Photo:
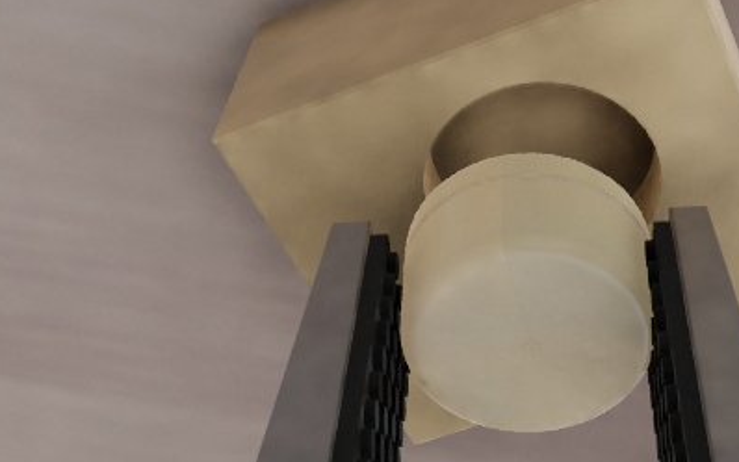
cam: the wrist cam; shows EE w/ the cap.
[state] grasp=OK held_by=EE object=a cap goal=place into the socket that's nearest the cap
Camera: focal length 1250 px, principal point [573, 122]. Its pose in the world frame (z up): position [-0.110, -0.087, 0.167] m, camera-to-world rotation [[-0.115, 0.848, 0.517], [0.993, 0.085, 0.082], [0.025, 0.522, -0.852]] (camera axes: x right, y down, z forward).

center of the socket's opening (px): [543, 185]
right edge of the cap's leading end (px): [650, 251]
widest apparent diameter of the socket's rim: 238 px
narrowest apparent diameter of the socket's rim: 196 px
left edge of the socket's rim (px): [423, 185]
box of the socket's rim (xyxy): [424, 82, 662, 278]
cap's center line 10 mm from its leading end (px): [529, 305]
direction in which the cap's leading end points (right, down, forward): [-0.03, -0.52, 0.85]
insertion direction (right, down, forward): [-0.03, -0.52, 0.85]
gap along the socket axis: 11.0 mm

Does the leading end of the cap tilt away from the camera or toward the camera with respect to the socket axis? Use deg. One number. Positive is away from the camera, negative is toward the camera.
0

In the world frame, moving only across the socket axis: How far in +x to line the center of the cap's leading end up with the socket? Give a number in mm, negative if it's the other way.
-2.6

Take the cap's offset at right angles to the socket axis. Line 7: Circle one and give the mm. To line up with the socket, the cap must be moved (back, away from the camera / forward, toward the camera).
Forward, toward the camera, 2.5 mm

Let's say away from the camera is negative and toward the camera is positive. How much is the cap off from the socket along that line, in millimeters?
-2.5 mm

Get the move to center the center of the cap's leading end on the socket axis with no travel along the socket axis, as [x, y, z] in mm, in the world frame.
[-2.6, 1.5, 0.0]

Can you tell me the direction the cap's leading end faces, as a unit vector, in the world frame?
[0.00, 0.00, -1.00]
